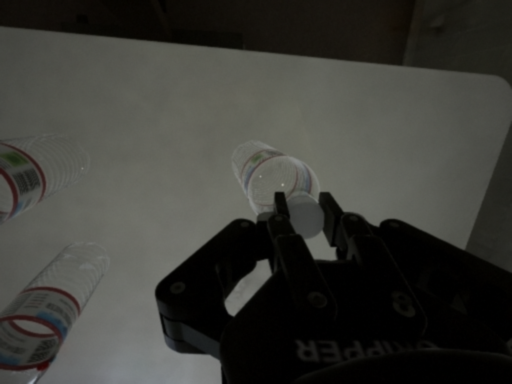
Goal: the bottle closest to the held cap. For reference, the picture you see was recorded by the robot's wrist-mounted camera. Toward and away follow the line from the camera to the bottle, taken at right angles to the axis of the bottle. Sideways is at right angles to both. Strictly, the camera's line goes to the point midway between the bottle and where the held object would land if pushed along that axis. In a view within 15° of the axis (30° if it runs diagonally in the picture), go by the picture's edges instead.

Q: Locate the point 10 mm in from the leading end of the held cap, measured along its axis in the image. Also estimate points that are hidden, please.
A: (303, 219)
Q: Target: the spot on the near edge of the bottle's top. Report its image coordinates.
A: (285, 194)
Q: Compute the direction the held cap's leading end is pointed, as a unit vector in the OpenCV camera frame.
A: [0.01, -0.29, 0.96]
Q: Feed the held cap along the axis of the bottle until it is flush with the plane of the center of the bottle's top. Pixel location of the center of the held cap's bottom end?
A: (294, 207)
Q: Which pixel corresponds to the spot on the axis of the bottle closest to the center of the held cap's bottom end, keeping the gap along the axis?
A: (304, 212)
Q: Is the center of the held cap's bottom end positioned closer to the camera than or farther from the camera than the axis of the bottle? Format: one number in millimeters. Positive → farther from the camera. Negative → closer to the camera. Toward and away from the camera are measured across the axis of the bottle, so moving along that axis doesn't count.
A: -1
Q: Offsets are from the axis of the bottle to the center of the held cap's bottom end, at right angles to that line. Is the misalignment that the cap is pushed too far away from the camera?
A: No
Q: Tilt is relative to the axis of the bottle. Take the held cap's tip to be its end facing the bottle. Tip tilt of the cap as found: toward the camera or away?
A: As found, the tip is tilted 10.8° away from the camera.
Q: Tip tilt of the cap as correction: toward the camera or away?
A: As correction, the tip should be tilted 10.8° toward the camera.
